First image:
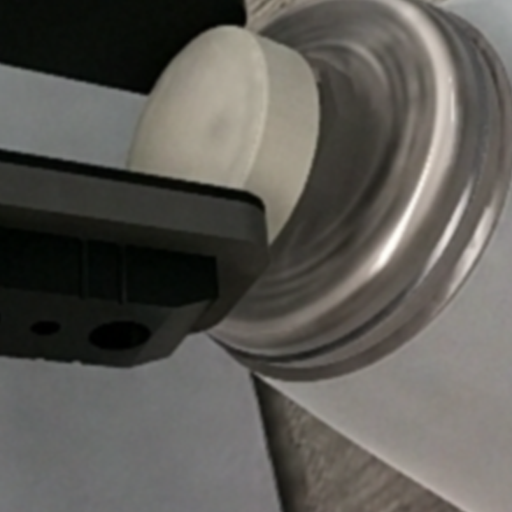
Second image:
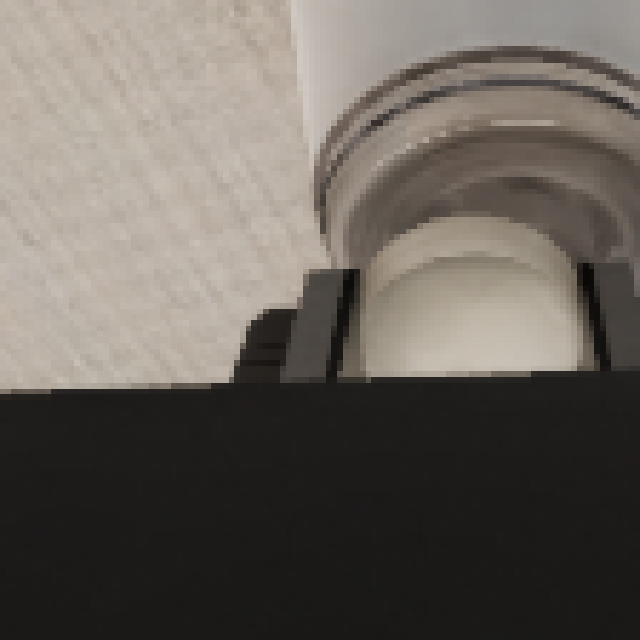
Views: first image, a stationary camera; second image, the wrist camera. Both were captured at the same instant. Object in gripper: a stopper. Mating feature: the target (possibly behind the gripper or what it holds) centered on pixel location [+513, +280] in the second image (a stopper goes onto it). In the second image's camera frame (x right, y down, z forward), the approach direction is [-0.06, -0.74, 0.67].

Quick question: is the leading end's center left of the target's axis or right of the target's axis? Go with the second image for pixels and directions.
Left
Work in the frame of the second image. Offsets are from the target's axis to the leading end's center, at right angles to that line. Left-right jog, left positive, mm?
-6.0 mm
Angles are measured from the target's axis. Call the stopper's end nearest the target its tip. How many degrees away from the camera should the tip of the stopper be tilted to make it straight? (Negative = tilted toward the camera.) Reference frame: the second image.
-12.1°
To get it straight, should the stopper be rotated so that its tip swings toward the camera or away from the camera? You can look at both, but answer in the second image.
Toward the camera
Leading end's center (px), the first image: [243, 159]
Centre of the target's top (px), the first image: [263, 133]
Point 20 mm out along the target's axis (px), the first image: [153, 65]
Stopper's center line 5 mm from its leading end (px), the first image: [210, 147]
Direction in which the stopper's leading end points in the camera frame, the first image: [0.71, 0.32, 0.62]
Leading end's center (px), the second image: [471, 304]
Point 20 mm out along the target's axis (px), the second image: [520, 399]
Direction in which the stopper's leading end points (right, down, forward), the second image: [-0.05, -0.59, 0.81]
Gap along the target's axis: 4.2 mm
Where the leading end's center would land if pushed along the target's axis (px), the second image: [470, 281]
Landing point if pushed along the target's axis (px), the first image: [265, 171]
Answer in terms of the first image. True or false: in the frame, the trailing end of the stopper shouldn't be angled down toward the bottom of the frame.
True
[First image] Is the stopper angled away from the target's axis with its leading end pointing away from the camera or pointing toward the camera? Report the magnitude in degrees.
Toward, 7.7°
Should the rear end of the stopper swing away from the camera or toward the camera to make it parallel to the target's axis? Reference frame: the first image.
Toward
